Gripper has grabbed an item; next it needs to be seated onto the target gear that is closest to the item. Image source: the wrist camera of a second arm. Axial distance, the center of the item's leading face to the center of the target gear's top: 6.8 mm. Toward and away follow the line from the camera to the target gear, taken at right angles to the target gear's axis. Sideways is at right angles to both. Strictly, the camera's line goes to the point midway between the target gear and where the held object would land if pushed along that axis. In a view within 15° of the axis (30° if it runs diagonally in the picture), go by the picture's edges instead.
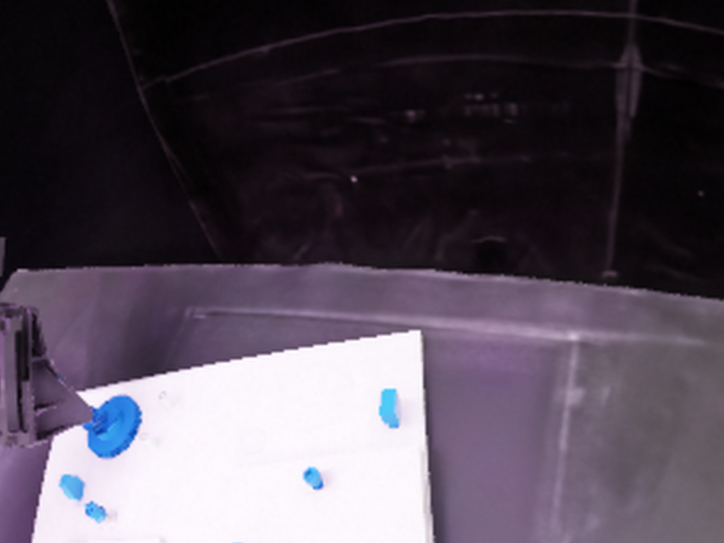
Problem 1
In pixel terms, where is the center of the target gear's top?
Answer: (104, 417)

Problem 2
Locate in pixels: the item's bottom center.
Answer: (96, 421)

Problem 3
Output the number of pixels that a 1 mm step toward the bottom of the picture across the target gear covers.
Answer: 1.1

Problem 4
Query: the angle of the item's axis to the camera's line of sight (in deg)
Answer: 51.0

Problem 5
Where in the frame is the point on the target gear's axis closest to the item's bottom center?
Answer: (99, 413)

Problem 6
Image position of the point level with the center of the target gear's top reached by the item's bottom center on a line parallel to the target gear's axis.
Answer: (100, 425)

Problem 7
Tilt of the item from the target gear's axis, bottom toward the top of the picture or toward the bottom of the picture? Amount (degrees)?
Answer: Can't tell exactly from this view: somewhere between 23.0° up and 9.0° down. I'd look again from closer, or from another side.
